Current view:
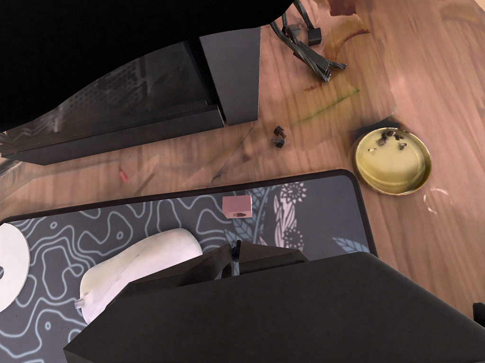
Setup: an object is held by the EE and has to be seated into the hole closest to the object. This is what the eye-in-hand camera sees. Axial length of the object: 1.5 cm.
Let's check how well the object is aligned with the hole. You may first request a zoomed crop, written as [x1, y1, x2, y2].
[190, 190, 290, 290]
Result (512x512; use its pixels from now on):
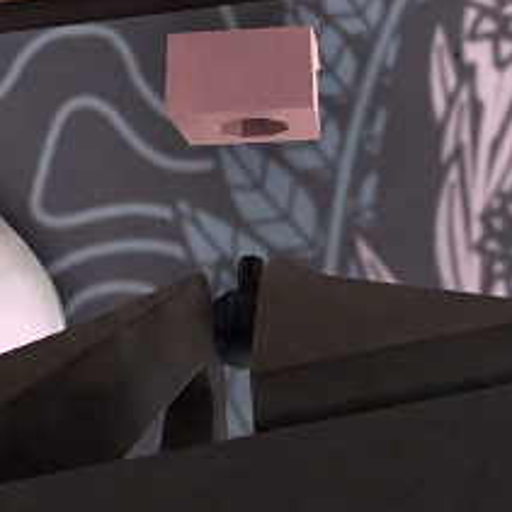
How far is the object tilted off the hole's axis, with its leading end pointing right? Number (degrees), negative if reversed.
3.8
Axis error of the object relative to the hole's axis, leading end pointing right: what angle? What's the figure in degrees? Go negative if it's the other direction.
3.8
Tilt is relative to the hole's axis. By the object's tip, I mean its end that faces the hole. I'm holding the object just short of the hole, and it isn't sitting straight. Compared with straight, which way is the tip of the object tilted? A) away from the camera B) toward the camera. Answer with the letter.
A
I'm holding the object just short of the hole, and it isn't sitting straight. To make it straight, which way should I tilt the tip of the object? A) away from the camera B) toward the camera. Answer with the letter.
B
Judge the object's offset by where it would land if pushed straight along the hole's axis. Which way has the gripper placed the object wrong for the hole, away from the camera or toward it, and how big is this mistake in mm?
Away from the camera, 7.8 mm.
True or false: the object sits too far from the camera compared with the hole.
True
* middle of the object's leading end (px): (251, 261)
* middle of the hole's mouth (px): (252, 128)
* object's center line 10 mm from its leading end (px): (248, 326)
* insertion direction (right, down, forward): [-0.03, -0.89, 0.45]
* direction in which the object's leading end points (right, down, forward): [0.03, -0.63, 0.78]
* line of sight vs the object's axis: 60.1°
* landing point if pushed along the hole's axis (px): (249, 140)
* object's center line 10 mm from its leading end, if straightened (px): (252, 334)
